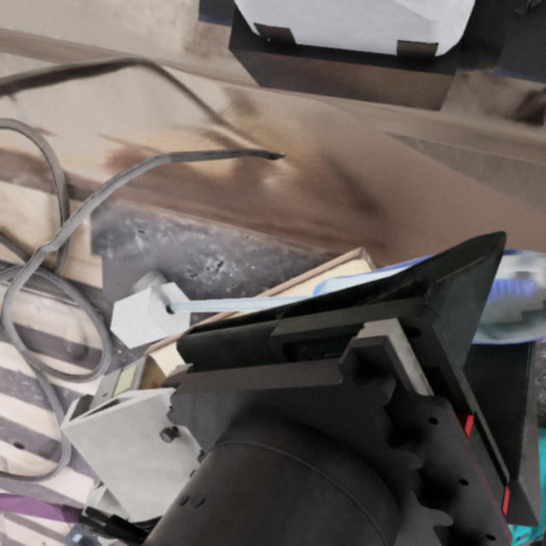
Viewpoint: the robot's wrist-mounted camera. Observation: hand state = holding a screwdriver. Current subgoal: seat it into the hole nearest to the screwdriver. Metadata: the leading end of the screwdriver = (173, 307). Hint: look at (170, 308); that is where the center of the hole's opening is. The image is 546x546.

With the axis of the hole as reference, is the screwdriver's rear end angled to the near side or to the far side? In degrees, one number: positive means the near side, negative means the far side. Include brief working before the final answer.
If it were straight, the screwdriver would be seen about 41° from end-on
It's seen about 31° from end-on
Its rear end leans 41 - 31 = 10° to the near side, so its leading end points to the far side
Answer: 10
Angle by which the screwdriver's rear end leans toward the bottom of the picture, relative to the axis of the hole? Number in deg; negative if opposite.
9
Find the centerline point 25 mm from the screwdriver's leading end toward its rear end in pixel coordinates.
(194, 306)
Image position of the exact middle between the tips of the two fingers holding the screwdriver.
(484, 281)
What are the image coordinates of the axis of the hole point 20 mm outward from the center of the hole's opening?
(189, 301)
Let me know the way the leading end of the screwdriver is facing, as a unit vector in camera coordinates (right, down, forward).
[-0.68, 0.07, 0.73]
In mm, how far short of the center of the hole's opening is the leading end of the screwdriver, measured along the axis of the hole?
3.4 mm
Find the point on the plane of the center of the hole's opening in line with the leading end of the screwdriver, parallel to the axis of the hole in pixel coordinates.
(170, 308)
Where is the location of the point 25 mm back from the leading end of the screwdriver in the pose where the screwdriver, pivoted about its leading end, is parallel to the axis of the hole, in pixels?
(197, 298)
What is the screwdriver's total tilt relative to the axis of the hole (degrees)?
14
